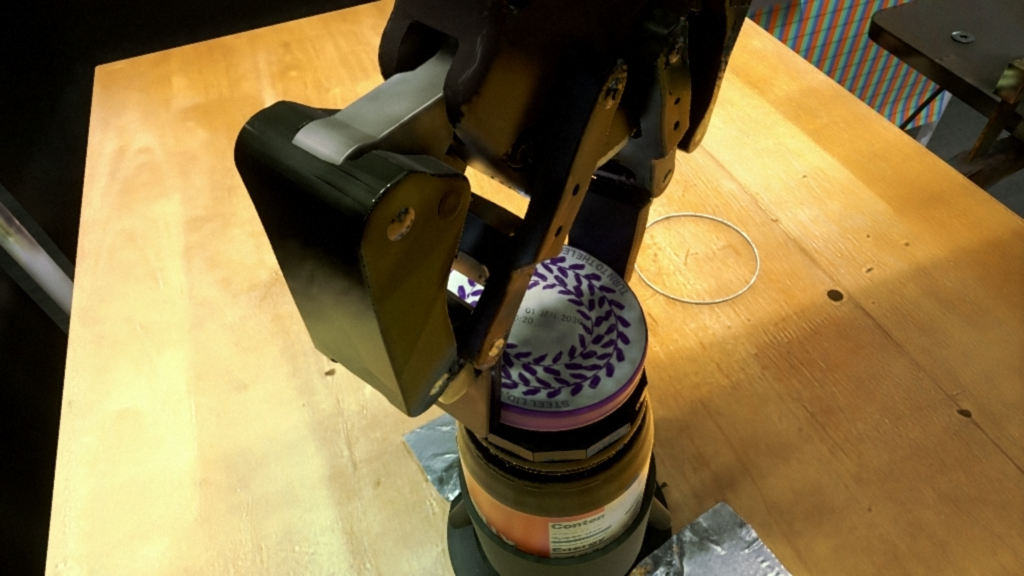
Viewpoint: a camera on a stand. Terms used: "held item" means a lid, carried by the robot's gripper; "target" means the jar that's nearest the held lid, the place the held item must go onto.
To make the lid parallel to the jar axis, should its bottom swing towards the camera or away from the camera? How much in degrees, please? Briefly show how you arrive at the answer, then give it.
Bottom at x=537, y=332
10 mm back along its center line: x=542, y=312
If it were straight, that would be at x=536, y=311
The difference has a component of 0.7 px towards the camera
At about 2.65 px/mm, that's 0.7 / 2.65 = 0.3 mm
Its tail end leans asin(0.3 / 10) = 2° that way, so its bottom points away from the camera
=> 2° towards

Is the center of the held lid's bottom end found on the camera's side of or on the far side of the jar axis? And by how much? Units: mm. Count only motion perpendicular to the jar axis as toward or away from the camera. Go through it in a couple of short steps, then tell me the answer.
Bottom at x=537, y=332, jar at x=552, y=367
Gap along the axis ≈ 15.4 mm
Pushed straight on, it lands at x=539, y=361
Its miss has a component of 6.5 px away from the camera
Scale that way ≈ 2.58 px/mm
Offset = 6.5 / 2.58 = 2.5 mm
=> 2.5 mm to the far side

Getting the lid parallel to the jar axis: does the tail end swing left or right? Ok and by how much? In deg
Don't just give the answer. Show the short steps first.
Bottom at x=537, y=332
10 mm back along its center line: x=542, y=312
If it were straight, that would be at x=536, y=311
The difference has a component of 5.9 px right
At about 3.41 px/mm, that's 5.9 / 3.41 = 1.7 mm
Its tail end leans asin(1.7 / 10) = 10° that way, so its bottom points left
=> 10° left
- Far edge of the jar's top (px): x=548, y=296
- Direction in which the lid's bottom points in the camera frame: [-0.11, 0.63, 0.77]
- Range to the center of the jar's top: 21.0 cm
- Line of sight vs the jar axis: 34°
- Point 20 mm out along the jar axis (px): x=551, y=329
